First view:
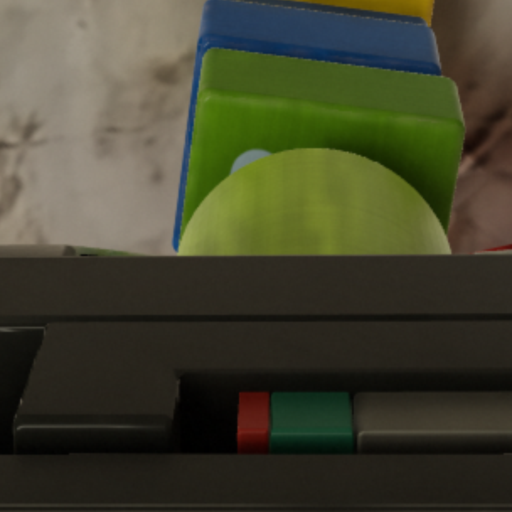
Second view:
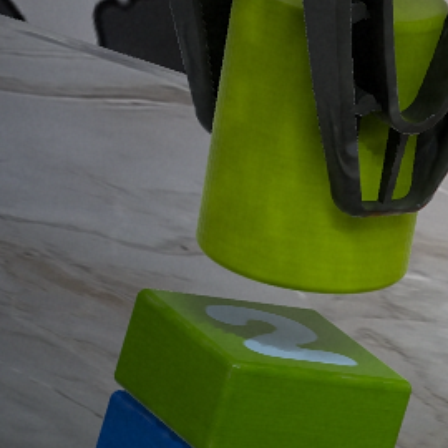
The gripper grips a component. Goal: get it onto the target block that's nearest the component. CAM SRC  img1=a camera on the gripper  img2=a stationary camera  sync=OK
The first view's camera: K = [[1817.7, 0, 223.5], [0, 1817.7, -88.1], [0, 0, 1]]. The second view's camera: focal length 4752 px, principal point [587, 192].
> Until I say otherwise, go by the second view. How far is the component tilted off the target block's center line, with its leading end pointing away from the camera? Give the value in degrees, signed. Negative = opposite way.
5
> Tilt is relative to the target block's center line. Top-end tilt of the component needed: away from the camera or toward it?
The top end needs tilting 5° away from the camera.
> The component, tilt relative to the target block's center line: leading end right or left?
right
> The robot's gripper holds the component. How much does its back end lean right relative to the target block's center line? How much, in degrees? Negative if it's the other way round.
-7
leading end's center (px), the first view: [314, 280]
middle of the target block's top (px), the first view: [314, 229]
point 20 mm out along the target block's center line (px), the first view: [315, 323]
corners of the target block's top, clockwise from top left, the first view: [196, 90], [465, 121], [427, 361], [170, 331]
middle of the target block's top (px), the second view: [276, 334]
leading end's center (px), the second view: [300, 258]
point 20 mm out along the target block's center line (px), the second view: [318, 193]
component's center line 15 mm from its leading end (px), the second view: [318, 151]
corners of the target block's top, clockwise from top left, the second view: [135, 284], [315, 307], [418, 383], [233, 362]
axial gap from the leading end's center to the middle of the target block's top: 0.0109 m
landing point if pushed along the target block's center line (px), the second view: [278, 334]
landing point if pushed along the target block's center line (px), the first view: [313, 230]
